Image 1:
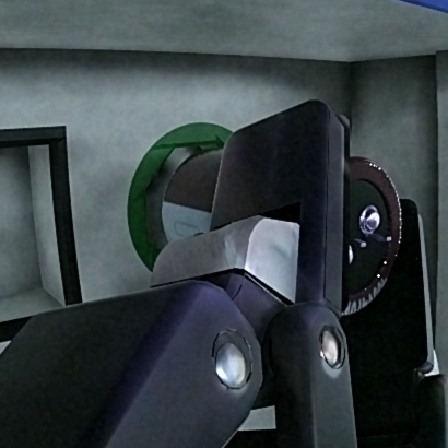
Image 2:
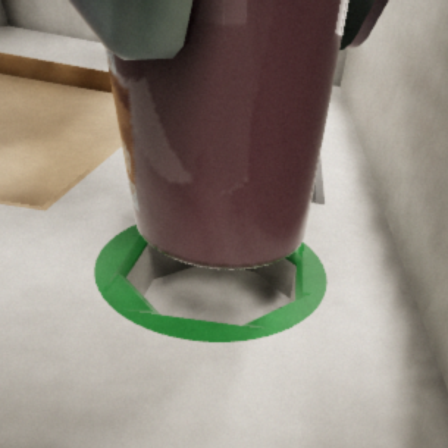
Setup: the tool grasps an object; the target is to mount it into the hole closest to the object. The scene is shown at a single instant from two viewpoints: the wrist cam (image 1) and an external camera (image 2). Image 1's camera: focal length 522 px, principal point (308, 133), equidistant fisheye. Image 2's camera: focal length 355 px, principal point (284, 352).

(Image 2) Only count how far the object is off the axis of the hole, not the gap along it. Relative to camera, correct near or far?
Near

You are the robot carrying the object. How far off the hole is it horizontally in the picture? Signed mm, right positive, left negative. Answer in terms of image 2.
+1 mm

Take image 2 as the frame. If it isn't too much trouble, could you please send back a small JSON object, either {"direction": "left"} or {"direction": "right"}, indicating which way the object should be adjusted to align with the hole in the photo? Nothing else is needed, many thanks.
{"direction": "left"}
